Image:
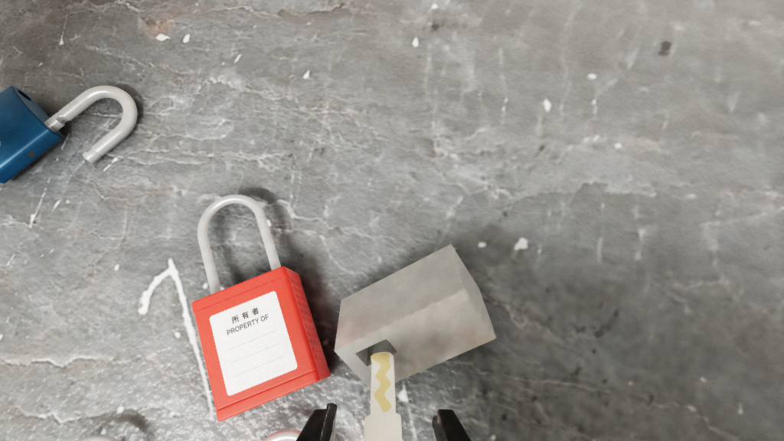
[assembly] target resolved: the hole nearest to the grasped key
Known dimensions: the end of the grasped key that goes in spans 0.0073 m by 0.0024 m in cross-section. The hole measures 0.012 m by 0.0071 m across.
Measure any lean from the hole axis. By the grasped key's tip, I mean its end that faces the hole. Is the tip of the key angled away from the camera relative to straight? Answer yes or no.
yes
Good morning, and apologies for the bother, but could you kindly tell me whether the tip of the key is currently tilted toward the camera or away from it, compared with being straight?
Away
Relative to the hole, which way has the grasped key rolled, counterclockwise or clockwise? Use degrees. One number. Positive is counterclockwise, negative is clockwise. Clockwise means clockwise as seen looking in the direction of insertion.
-27
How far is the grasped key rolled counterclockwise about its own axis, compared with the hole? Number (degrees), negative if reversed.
-27
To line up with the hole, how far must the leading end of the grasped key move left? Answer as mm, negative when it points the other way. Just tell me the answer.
1.8
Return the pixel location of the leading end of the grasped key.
x=382, y=354
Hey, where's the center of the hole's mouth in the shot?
x=376, y=352
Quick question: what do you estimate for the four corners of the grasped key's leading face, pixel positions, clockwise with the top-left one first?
x=370, y=352, x=392, y=350, x=393, y=356, x=371, y=357
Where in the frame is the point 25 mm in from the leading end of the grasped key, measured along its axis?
x=382, y=425
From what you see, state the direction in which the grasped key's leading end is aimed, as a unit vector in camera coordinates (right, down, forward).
[-0.02, -0.44, 0.90]
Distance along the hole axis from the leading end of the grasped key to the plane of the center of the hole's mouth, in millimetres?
1.3 mm
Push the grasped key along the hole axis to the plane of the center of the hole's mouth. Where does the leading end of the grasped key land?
x=382, y=351
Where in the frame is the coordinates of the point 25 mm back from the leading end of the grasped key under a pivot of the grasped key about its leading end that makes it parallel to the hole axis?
x=382, y=427
